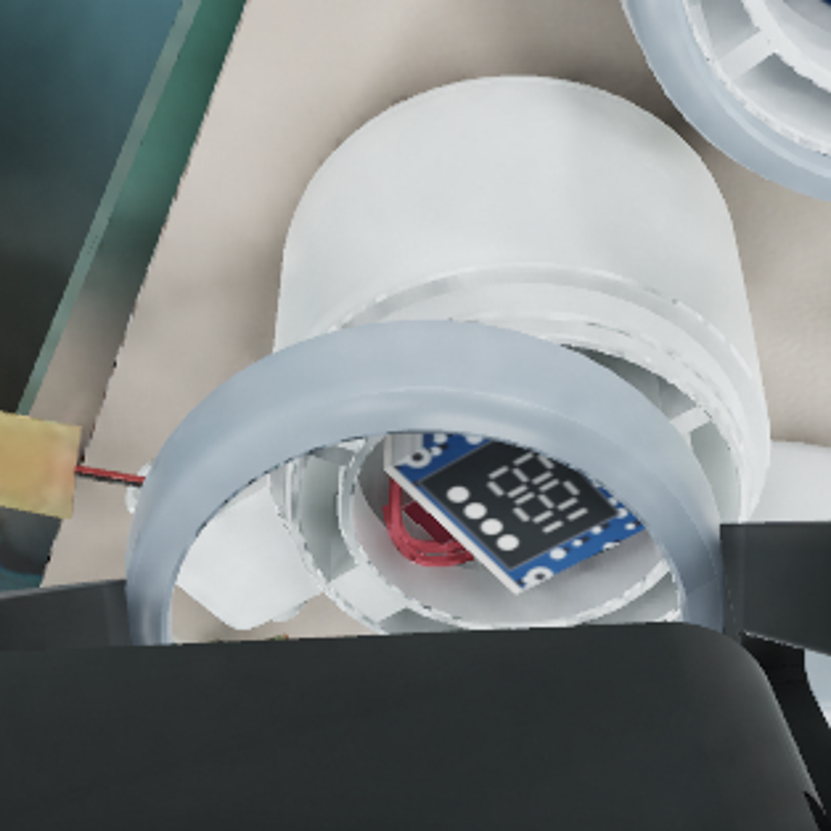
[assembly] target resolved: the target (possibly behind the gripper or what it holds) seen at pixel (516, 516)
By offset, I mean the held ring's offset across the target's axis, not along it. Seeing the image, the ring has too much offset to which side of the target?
The left

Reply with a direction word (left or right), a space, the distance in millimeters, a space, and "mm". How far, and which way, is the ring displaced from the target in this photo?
left 10.0 mm

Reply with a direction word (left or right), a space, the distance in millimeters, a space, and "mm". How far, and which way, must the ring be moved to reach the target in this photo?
right 10.0 mm

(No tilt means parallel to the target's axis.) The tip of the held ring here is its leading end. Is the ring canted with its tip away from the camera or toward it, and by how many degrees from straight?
Tip away from the camera, 8.5°

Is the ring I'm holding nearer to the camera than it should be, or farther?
It's nearer than it should be.

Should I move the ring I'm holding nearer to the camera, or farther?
I should move it farther.

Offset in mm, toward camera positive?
8.7 mm
